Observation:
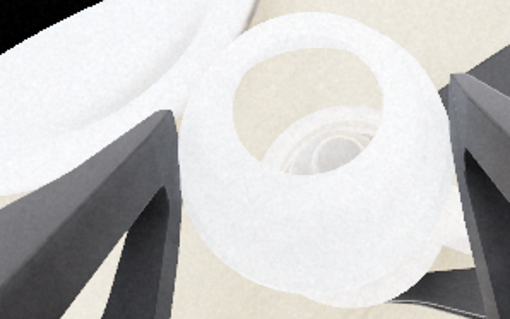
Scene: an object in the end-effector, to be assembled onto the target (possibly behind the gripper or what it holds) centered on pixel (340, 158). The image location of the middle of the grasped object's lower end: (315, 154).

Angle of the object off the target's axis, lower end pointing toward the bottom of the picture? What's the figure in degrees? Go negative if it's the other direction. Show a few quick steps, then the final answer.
Lower end at (315, 154)
20 mm back along its center line: (308, 110)
If it were straight, that would be at (312, 127)
The difference has a component of 16.9 px toward the top of the picture
At about 5.84 px/mm, that's 16.9 / 5.84 = 2.9 mm
Its back end leans asin(2.9 / 20) = 8° that way, so its lower end points toward the bottom of the picture
Answer: 8

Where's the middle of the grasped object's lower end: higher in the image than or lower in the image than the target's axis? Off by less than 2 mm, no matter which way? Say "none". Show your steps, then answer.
Lower end at (315, 154), target at (340, 158)
Gap along the axis ≈ 17.1 mm
Pushed straight on, it lands at (318, 172)
Its miss has a component of 13.4 px toward the bottom of the picture
Scale that way ≈ 4.72 px/mm
Offset = 13.4 / 4.72 = 2.8 mm
Answer: Lower
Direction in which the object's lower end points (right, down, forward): [0.05, 0.51, 0.86]
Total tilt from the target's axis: 9°
